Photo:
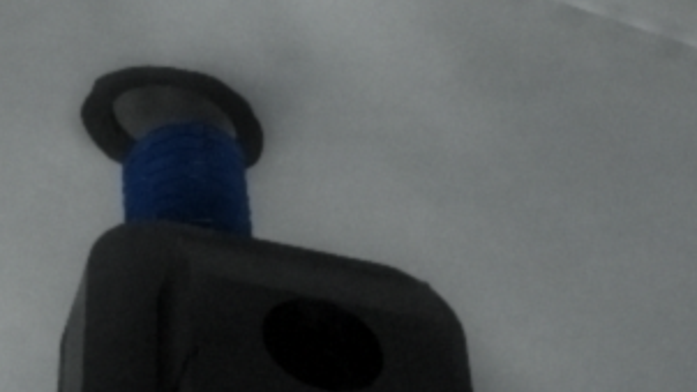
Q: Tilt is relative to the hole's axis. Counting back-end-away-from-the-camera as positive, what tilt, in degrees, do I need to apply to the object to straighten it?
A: 13 degrees
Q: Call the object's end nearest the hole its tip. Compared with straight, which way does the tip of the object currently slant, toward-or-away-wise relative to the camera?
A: Away from the camera
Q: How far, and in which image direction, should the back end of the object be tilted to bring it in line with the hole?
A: 14° to the left
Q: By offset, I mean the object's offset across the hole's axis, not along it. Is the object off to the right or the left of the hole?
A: It's off to the right.
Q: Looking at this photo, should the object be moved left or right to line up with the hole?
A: It should be moved left.
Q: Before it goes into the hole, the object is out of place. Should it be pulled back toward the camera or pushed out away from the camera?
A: Pushed out
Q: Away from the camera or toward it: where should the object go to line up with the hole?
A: Away from it
